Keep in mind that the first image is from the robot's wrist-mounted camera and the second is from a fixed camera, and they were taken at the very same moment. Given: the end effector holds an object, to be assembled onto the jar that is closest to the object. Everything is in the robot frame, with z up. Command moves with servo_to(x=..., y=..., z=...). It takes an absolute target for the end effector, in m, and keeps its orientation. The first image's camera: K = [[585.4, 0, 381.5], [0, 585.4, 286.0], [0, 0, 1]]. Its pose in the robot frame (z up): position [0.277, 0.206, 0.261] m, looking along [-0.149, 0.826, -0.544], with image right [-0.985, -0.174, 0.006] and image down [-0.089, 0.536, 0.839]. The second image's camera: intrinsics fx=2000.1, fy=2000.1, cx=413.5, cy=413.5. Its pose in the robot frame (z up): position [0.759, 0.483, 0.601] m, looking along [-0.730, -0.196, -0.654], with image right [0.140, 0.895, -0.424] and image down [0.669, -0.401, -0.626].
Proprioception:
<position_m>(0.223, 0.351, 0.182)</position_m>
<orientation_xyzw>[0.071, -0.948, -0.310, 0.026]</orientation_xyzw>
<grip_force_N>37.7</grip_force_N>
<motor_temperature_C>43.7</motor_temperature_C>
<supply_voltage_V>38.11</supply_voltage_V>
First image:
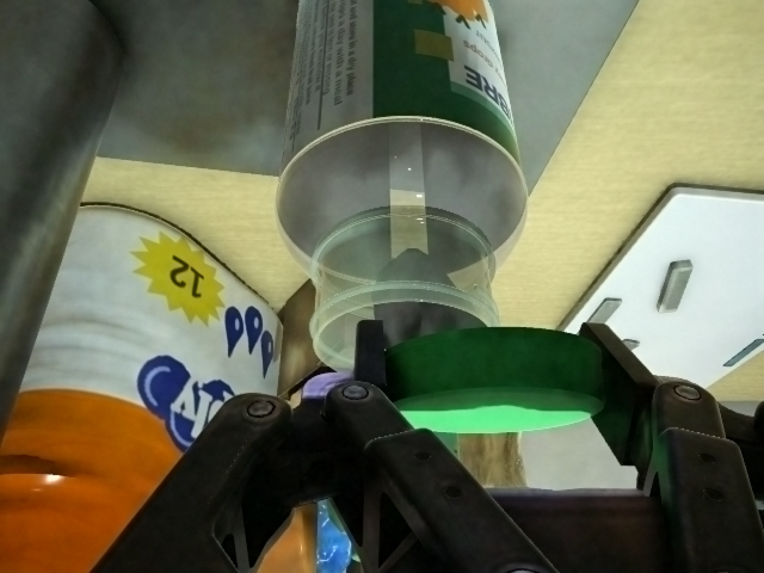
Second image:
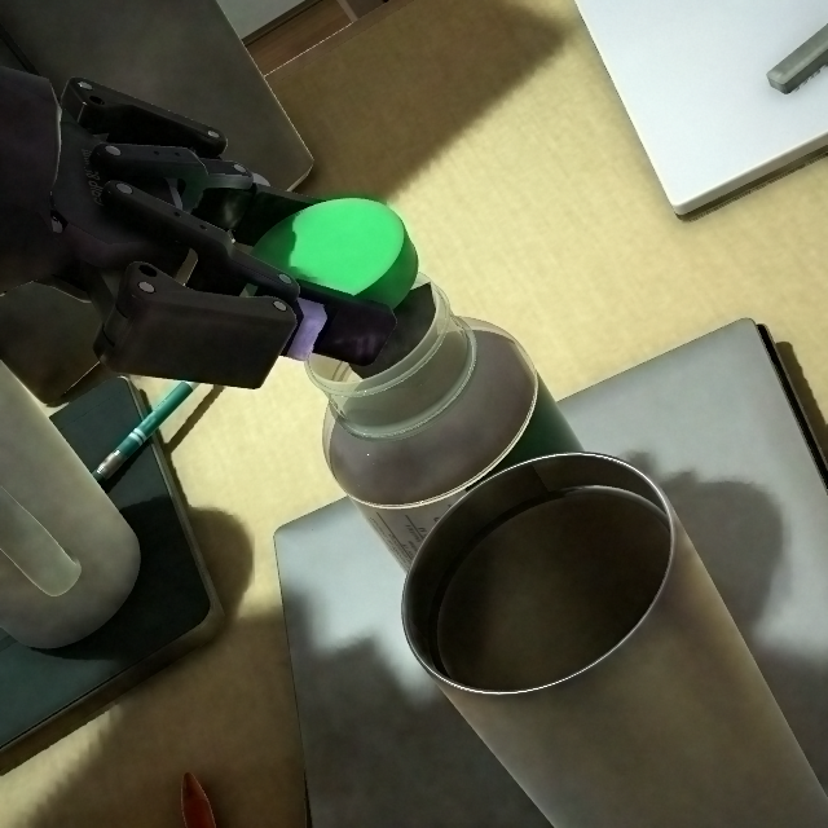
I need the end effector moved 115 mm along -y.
servo_to(x=0.223, y=0.236, z=0.182)
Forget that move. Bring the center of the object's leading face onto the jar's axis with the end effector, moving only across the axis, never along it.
servo_to(x=0.244, y=0.358, z=0.182)
